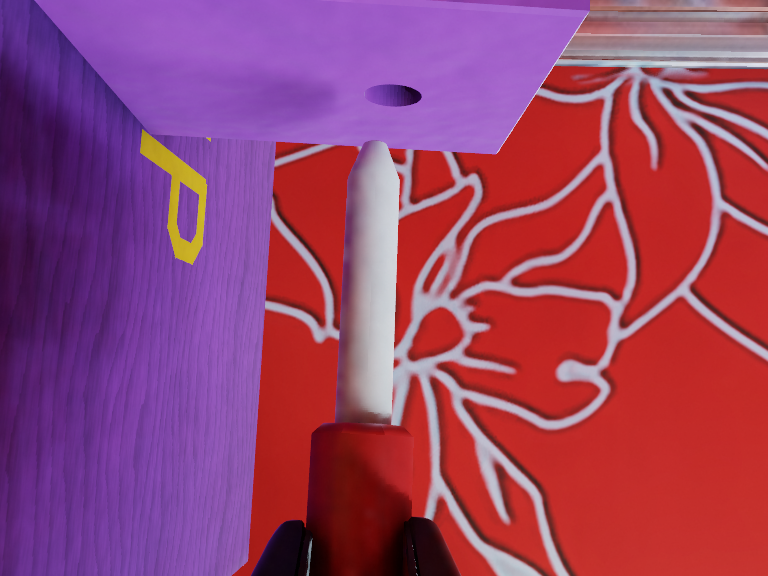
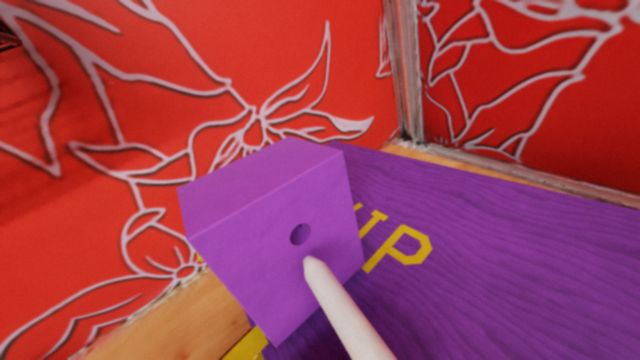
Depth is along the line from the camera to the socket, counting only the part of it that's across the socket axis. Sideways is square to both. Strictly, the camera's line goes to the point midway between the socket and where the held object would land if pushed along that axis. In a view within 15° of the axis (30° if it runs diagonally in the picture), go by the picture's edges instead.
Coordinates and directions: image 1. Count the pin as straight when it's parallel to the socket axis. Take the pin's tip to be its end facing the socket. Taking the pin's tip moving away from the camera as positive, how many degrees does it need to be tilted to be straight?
-7°

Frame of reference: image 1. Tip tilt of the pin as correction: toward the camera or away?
As correction, the tip should be tilted 7° toward the camera.

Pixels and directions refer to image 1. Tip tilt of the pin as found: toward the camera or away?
As found, the tip is tilted 7° away from the camera.

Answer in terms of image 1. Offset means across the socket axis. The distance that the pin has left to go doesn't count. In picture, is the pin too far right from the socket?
No

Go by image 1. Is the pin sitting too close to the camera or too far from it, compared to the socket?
Too close

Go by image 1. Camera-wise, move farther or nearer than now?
Farther
